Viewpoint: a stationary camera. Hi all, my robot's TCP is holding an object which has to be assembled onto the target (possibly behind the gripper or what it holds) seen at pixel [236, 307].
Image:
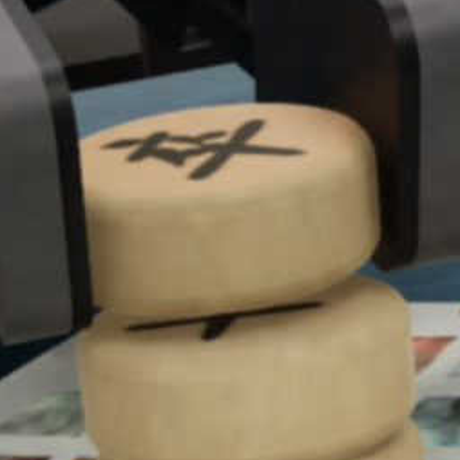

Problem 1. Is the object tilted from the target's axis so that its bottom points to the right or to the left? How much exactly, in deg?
Left, 1°
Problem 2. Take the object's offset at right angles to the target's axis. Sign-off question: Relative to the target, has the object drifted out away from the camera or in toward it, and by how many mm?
Out away from the camera, 3.7 mm
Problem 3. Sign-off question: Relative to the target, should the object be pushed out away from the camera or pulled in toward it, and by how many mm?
In toward the camera, 3.7 mm
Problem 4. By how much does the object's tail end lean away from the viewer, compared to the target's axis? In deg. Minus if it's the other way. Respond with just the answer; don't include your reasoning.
-6
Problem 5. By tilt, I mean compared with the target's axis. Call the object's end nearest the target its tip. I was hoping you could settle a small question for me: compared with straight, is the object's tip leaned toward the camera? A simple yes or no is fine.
No
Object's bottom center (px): (215, 264)
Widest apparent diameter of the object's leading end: 328 px
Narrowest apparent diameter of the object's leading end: 106 px
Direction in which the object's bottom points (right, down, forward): [0.17, 0.91, 0.38]
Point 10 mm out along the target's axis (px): (222, 180)
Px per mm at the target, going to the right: 13.2
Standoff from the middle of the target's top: 2.7 mm
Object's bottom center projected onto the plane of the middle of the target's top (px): (219, 297)
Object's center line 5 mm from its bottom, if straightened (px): (208, 202)
